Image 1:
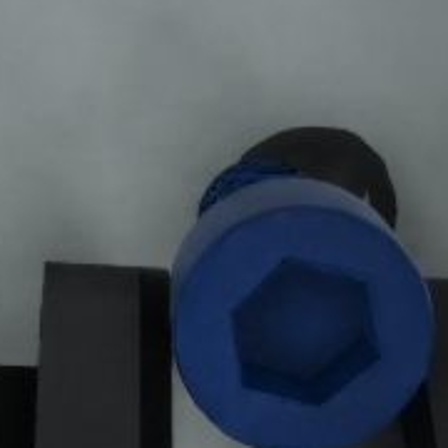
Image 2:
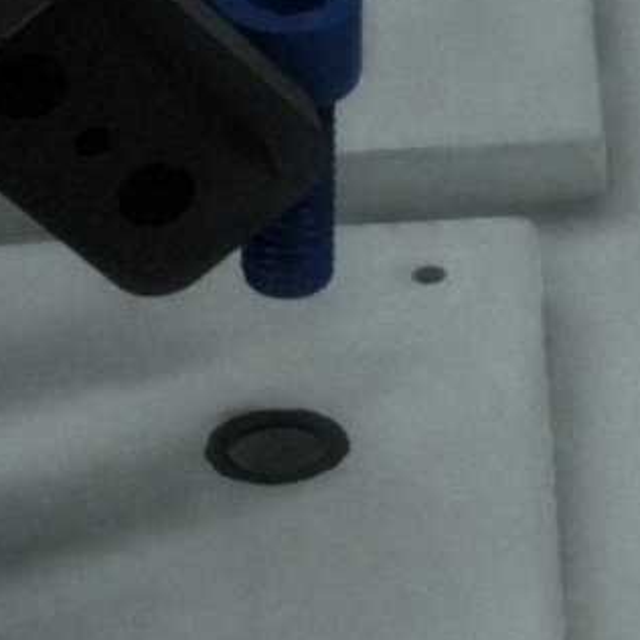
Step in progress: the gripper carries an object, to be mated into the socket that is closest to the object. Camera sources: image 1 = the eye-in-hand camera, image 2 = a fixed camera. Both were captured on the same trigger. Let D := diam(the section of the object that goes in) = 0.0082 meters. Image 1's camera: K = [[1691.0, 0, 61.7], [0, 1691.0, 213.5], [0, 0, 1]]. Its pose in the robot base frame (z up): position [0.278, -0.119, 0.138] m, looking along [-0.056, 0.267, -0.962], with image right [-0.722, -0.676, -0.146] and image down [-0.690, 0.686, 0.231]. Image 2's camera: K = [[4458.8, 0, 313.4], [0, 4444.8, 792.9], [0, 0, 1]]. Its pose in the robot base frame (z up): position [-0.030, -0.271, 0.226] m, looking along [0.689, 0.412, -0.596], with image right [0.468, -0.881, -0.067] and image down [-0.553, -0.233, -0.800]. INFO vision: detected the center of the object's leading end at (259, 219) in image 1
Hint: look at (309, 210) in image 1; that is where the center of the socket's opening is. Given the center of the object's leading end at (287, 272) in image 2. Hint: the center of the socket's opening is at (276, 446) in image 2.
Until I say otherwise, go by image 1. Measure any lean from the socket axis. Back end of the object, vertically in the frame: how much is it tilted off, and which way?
2.5°, up
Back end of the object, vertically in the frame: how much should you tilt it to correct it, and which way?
2.5°, down
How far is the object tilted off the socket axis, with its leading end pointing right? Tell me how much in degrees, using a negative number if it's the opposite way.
-5.4
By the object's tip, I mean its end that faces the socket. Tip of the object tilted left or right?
Left
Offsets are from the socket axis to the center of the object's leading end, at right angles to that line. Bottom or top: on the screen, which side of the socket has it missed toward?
top
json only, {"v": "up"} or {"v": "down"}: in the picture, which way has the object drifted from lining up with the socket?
{"v": "up"}
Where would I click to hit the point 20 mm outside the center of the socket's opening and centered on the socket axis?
(308, 284)
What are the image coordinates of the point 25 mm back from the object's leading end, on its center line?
(290, 314)
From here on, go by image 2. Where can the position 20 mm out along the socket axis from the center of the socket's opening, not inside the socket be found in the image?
(260, 249)
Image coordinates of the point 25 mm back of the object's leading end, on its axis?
(286, 25)
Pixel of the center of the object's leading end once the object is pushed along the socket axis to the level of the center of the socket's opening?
(299, 421)
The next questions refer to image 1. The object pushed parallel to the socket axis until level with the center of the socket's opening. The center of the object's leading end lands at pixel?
(266, 170)
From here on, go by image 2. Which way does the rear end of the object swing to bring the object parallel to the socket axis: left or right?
Left
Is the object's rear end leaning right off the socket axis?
Yes
